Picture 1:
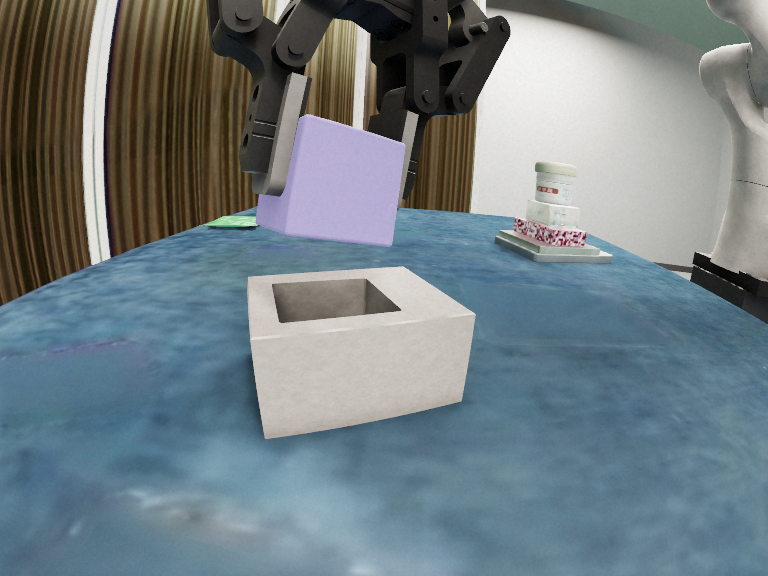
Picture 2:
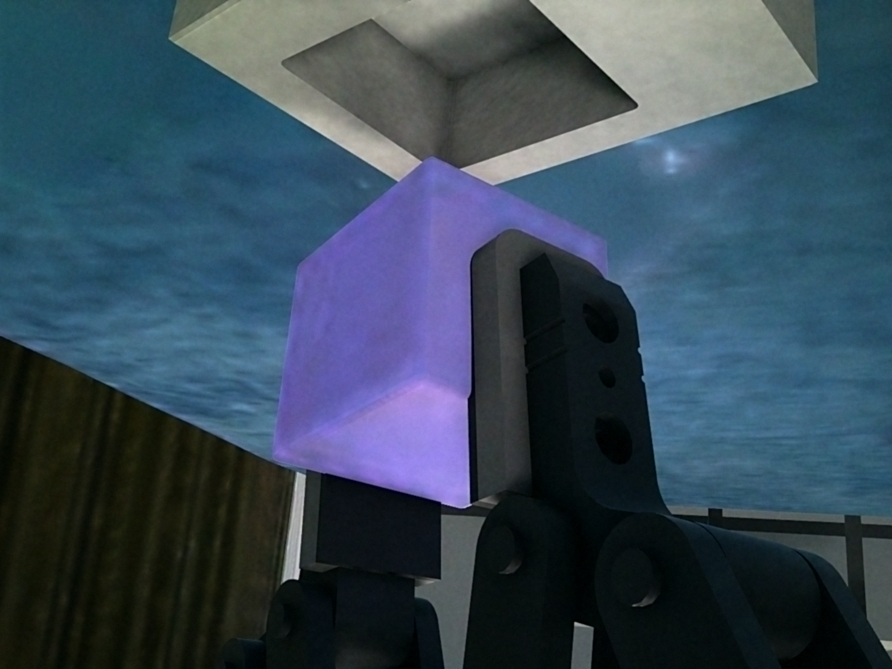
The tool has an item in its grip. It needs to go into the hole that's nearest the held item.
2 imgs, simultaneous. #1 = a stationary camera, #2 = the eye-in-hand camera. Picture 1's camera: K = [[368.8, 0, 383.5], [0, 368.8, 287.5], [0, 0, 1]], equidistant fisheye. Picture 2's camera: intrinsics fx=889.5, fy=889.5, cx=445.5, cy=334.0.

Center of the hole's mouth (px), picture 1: (329, 296)
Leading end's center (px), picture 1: (318, 234)
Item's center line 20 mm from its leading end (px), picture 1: (327, 177)
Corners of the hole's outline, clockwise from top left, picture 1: (270, 284), (365, 277), (402, 310), (279, 323)
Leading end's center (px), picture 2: (447, 252)
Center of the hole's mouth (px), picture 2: (459, 86)
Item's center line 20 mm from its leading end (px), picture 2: (445, 360)
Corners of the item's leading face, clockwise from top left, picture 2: (294, 265), (425, 146), (609, 237), (463, 329)
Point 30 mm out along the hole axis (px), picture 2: (442, 253)
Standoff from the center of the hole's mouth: 25.7 mm
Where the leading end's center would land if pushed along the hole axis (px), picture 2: (460, 117)
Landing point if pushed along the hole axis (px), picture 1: (319, 304)
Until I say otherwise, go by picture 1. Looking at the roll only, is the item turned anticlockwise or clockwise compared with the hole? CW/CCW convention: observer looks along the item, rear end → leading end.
Anticlockwise
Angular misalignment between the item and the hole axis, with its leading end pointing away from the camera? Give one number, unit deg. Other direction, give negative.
-7
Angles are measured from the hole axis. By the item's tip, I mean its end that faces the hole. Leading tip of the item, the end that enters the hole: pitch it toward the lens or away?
Away
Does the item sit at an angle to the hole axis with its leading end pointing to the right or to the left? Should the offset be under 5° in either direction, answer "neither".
Left
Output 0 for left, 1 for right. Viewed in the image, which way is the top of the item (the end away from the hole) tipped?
1
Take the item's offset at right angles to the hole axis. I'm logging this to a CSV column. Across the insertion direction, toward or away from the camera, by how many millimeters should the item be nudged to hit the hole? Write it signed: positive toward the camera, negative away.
-8.2
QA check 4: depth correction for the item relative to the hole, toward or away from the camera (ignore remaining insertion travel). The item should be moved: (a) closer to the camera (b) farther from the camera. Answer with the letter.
b
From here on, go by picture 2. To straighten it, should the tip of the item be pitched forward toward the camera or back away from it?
The tip should be pitched forward toward the camera.
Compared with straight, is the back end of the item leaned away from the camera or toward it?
Toward the camera
